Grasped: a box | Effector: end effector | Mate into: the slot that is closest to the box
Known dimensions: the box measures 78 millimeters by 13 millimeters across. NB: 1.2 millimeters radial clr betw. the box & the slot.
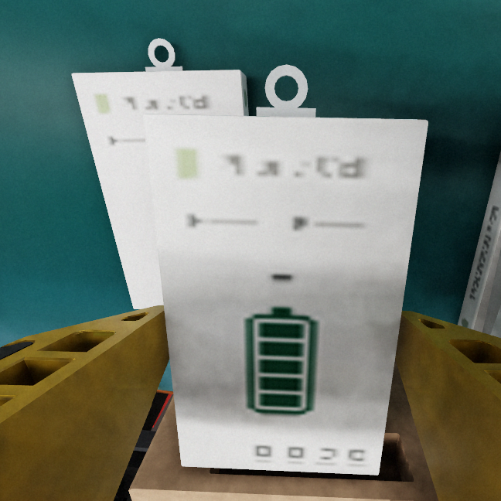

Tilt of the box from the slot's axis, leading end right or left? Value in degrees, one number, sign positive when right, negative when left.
-1
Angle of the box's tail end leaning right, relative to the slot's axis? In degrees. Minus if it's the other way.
1
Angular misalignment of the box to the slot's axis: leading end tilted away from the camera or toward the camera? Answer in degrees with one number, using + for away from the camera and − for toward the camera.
-5
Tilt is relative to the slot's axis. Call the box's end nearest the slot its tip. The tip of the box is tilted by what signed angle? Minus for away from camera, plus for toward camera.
+5°
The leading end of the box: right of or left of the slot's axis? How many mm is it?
12.3 mm left
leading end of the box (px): (280, 451)
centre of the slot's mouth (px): (309, 452)
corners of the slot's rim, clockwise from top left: (221, 427), (398, 433), (414, 482), (208, 473)
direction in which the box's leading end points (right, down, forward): [-0.02, 0.97, 0.22]
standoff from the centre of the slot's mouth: 1.5 mm
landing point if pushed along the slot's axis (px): (280, 453)
